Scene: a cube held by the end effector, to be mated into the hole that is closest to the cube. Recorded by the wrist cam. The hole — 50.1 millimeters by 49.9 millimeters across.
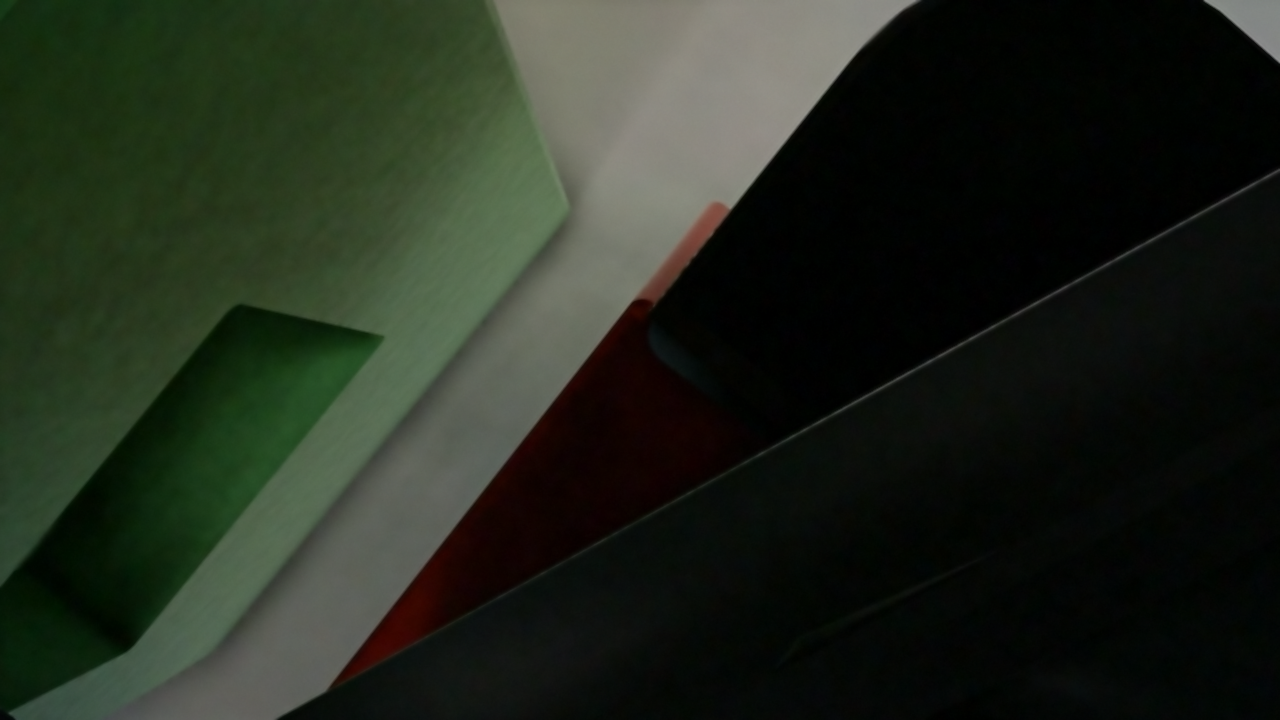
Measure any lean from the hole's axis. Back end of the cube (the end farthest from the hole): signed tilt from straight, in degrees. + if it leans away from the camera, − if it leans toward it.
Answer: 3°

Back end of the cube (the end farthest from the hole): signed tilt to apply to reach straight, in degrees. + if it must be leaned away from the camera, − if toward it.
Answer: -3°

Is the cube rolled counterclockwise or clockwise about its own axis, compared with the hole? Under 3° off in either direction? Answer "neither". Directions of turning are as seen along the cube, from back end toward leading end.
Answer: Counterclockwise

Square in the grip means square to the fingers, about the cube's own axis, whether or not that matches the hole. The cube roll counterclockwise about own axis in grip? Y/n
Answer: Yes

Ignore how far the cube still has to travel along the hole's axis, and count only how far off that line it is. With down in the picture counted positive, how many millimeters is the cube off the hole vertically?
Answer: -30.6 mm

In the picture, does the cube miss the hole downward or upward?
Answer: It misses upward in the picture.

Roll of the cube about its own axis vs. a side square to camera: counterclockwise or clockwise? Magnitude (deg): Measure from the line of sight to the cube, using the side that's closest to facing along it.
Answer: 26° counterclockwise

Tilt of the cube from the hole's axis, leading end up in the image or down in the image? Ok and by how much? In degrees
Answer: 2° down

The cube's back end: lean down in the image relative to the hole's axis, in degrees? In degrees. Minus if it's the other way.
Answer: -2
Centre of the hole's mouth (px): [170, 516]
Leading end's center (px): [540, 417]
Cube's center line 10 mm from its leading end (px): [617, 477]
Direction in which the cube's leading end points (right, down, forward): [-0.79, -0.62, -0.04]
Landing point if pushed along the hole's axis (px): [371, 279]
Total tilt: 3°
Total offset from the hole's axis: 0.0309 m
